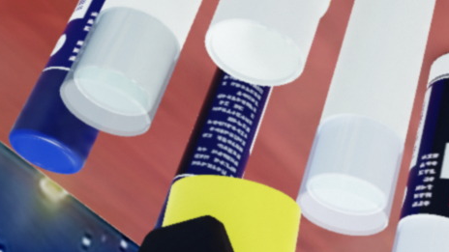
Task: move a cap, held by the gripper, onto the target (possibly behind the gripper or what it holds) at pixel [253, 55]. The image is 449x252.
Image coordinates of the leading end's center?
[235, 201]
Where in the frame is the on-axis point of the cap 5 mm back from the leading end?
[230, 225]
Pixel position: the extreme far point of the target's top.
[244, 83]
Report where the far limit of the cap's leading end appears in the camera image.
[227, 219]
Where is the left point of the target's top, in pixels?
[204, 38]
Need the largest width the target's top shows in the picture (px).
103 px
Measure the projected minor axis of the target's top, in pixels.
61 px
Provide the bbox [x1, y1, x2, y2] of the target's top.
[204, 20, 304, 87]
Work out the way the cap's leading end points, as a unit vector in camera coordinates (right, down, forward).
[0.20, -0.90, 0.38]
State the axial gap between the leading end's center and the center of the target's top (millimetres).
35 mm
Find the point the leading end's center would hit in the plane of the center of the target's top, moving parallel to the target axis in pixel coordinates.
[283, 57]
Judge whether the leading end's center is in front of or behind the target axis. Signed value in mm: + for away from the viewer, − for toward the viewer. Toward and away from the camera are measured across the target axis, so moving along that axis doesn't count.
-3
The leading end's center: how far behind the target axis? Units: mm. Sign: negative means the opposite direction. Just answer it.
-3
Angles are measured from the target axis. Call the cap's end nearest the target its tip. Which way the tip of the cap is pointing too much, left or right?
It points too much to the left.
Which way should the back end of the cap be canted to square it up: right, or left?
It should be canted left.
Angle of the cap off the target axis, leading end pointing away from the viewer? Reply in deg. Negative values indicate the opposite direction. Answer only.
-5
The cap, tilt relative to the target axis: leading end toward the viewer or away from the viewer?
Toward
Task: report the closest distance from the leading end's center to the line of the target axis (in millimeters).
7 mm
